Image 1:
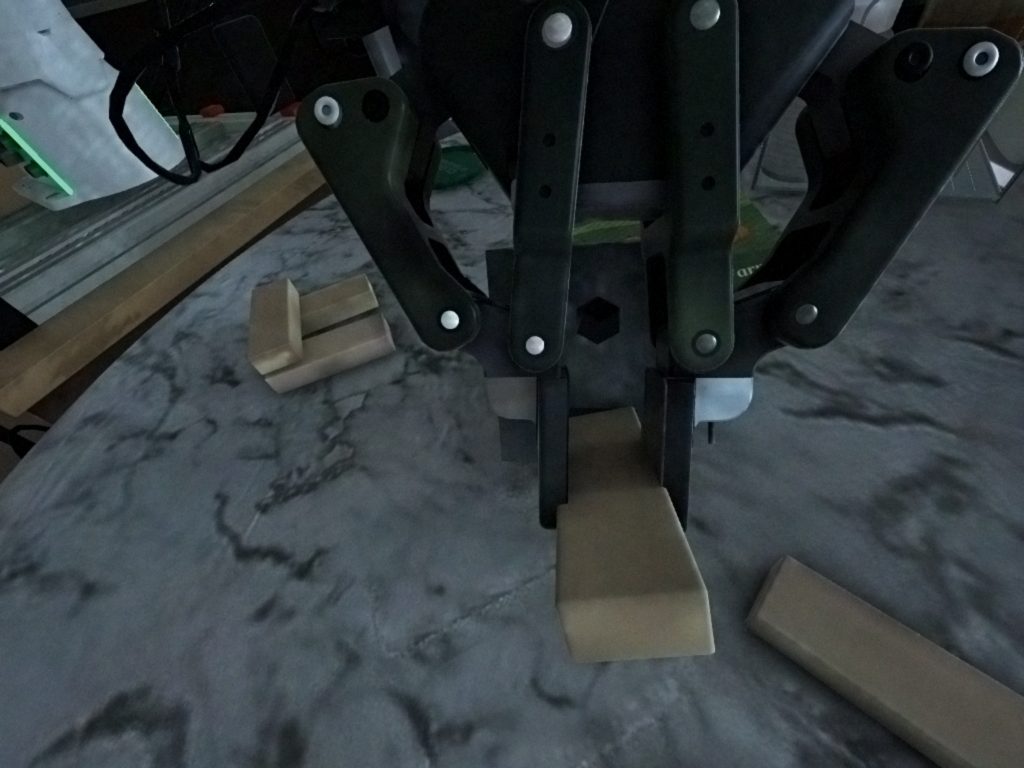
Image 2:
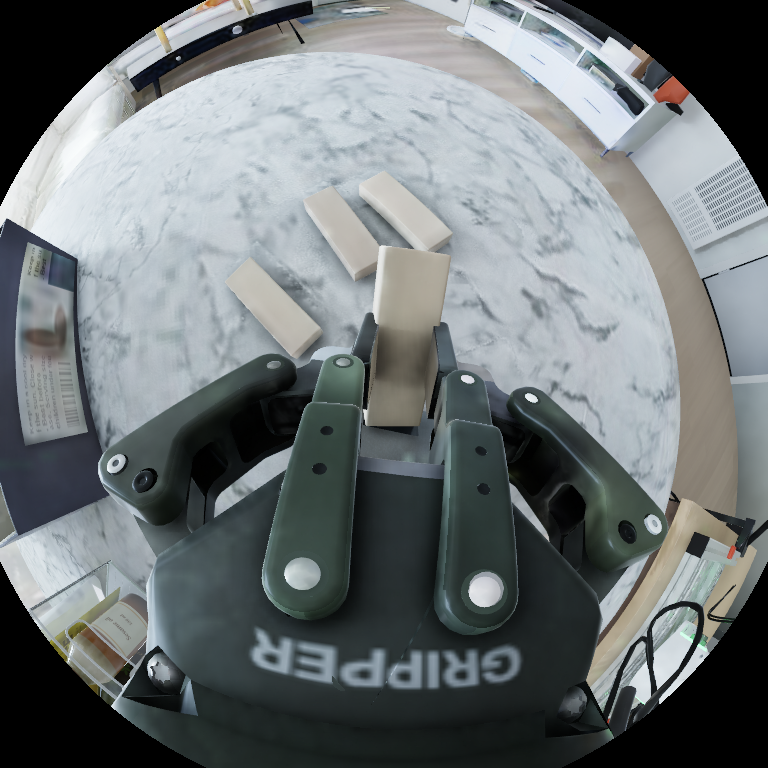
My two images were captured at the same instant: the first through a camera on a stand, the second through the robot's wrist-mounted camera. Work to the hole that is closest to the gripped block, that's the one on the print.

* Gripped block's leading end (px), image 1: (599, 431)
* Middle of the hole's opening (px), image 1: (597, 429)
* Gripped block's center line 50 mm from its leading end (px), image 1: (617, 530)
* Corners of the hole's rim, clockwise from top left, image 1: (558, 407), (637, 409), (635, 451), (559, 447)
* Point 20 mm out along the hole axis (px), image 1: (594, 457)
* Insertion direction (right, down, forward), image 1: [0.22, -0.33, 0.92]
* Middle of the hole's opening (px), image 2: (391, 421)
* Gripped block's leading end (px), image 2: (390, 417)
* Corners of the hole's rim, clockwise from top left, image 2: (365, 406), (417, 417), (418, 436), (362, 424)
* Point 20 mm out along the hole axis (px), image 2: (401, 384)
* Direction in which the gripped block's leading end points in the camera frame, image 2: [-0.11, 0.88, 0.45]
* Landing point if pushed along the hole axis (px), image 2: (389, 420)
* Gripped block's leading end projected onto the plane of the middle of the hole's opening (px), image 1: (599, 428)
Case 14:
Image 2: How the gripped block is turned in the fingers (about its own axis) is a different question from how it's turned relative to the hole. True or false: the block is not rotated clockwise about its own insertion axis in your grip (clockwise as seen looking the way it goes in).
True
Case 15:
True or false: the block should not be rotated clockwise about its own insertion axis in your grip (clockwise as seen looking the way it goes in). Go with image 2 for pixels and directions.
False
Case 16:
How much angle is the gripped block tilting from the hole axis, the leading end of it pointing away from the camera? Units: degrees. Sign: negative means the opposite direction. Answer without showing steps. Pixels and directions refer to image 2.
0
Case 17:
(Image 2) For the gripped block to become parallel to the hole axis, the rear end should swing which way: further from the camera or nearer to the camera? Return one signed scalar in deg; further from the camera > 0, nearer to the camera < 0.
0
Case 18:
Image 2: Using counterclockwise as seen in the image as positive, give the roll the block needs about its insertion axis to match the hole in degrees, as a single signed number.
-11
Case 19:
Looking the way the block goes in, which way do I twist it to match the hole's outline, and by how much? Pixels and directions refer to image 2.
Clockwise, 11°
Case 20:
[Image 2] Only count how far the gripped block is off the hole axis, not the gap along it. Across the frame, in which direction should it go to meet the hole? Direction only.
right
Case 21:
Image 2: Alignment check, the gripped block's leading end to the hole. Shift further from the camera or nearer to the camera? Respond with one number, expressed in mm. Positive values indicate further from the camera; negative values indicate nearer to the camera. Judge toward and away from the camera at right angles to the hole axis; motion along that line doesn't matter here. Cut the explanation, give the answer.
0.2
